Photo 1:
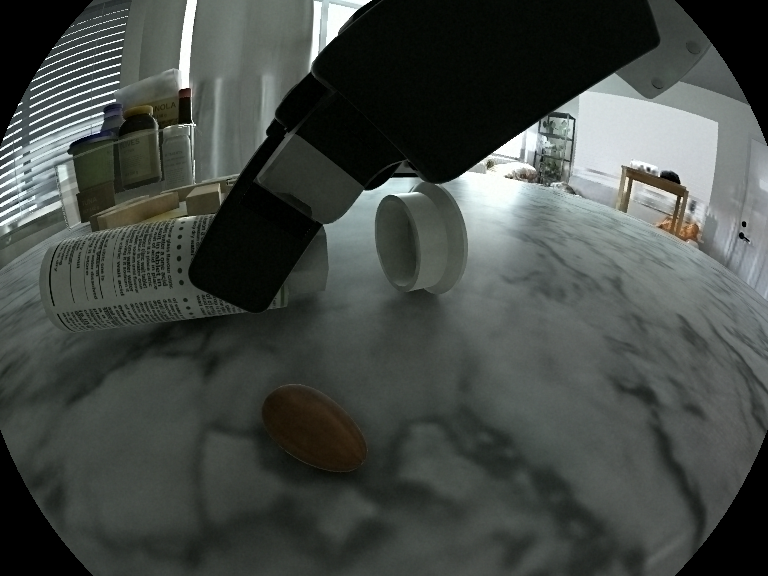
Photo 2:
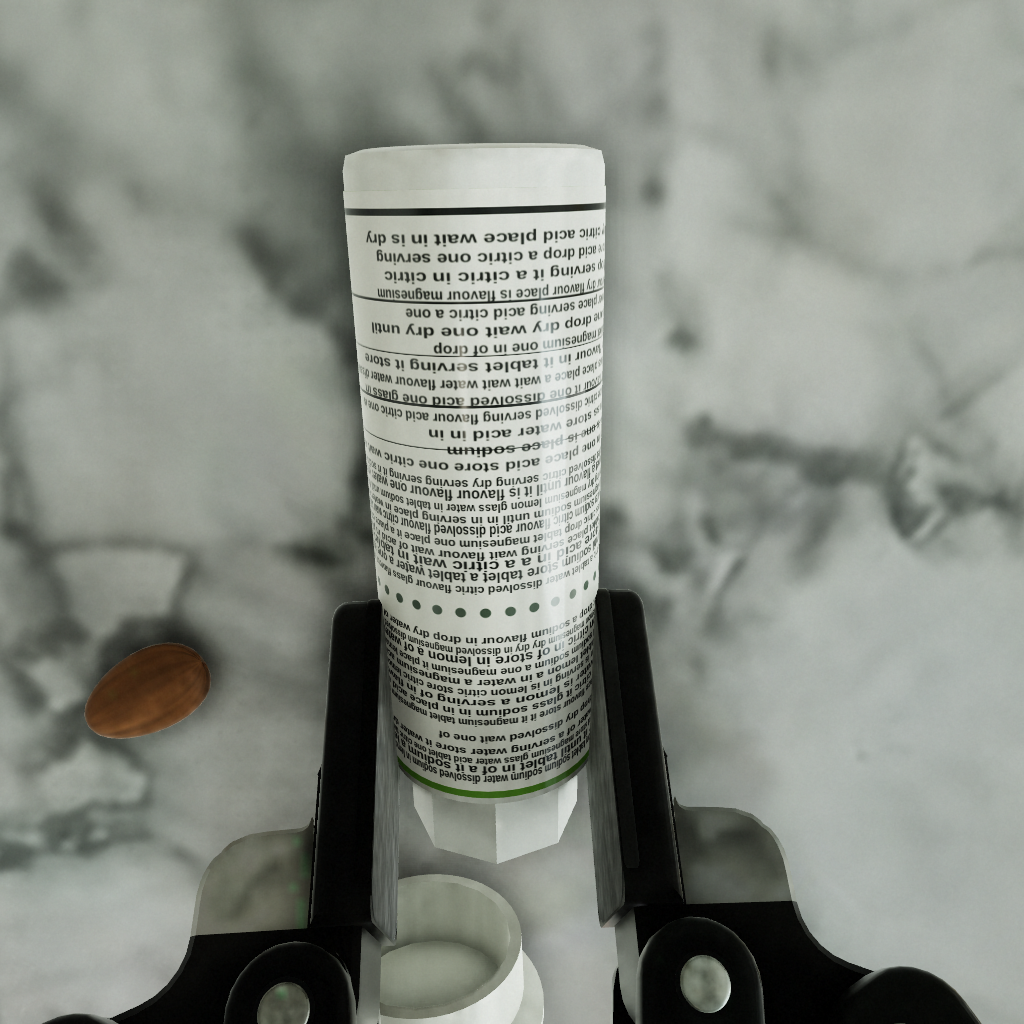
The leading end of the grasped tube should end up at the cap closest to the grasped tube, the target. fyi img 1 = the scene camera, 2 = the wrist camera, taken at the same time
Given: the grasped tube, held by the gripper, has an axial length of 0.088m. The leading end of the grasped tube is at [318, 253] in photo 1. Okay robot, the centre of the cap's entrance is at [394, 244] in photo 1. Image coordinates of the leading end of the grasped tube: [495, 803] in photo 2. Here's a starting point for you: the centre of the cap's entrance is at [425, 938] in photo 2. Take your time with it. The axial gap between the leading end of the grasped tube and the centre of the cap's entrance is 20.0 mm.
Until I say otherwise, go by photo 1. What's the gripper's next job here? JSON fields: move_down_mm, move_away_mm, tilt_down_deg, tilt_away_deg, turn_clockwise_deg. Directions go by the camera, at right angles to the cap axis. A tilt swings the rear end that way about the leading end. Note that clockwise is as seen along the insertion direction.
{"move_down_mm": 1.1, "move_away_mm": -11.4, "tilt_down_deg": 6, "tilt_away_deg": 3, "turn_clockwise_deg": 0}
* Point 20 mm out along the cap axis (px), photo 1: [327, 255]
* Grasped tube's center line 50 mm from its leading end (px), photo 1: [157, 270]
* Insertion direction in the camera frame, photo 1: [0.90, -0.21, 0.37]
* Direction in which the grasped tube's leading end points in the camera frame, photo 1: [0.90, -0.11, 0.43]
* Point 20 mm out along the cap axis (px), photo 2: [419, 820]
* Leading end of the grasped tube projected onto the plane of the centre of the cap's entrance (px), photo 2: [498, 919]
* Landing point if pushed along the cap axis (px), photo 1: [378, 242]
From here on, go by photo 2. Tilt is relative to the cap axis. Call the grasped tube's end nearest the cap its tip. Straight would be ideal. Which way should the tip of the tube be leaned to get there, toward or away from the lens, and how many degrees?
Toward the lens, 7°
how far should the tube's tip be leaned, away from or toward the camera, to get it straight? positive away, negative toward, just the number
-7°
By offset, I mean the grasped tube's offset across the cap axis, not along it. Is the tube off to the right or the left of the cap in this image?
The right
